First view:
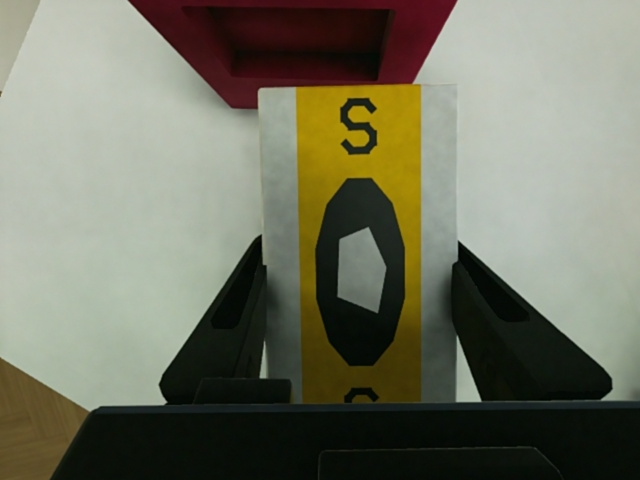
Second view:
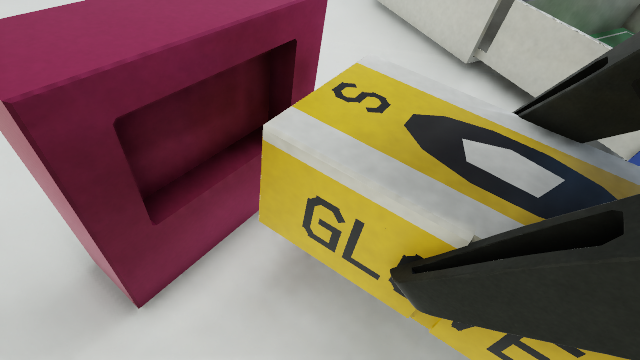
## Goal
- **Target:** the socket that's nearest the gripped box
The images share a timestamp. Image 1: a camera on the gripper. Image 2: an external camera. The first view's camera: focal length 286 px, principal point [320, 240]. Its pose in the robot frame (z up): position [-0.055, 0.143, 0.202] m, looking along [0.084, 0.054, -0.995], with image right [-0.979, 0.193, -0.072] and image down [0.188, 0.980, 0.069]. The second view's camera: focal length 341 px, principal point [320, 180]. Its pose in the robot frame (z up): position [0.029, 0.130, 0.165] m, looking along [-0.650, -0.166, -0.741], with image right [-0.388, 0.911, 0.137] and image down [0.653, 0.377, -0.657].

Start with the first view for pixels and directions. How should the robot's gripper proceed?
Tilt the gripped box's tail end 4 deg left, pivoting on its leading end. Turn it 3 deg counterclockwise, as seen from its tail end. Shift the gripped box 24 mm left. Then guide it straight in.

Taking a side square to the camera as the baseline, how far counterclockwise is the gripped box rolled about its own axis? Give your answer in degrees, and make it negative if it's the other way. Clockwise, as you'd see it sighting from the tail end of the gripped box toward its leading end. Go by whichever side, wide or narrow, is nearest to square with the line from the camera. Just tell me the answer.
-6
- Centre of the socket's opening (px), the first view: [296, 50]
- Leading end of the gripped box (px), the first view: [351, 110]
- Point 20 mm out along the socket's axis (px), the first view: [293, 101]
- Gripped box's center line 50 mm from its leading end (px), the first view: [353, 231]
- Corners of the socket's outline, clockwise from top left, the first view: [178, 5], [397, 9], [377, 81], [231, 77]
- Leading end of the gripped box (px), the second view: [315, 132]
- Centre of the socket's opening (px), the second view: [227, 129]
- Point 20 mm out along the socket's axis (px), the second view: [268, 157]
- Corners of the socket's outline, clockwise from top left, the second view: [111, 120], [297, 37], [288, 134], [153, 227]
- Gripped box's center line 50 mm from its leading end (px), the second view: [436, 195]
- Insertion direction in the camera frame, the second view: [-0.78, -0.53, 0.32]
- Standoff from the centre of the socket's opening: 22 mm
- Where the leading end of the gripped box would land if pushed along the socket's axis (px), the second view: [273, 105]
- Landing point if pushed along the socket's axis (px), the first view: [355, 53]

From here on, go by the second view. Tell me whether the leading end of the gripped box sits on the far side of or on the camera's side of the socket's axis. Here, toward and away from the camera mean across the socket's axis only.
Far side

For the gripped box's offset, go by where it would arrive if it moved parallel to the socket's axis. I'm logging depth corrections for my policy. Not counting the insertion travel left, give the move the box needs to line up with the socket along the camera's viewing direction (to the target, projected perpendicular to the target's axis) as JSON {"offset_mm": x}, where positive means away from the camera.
{"offset_mm": -17}
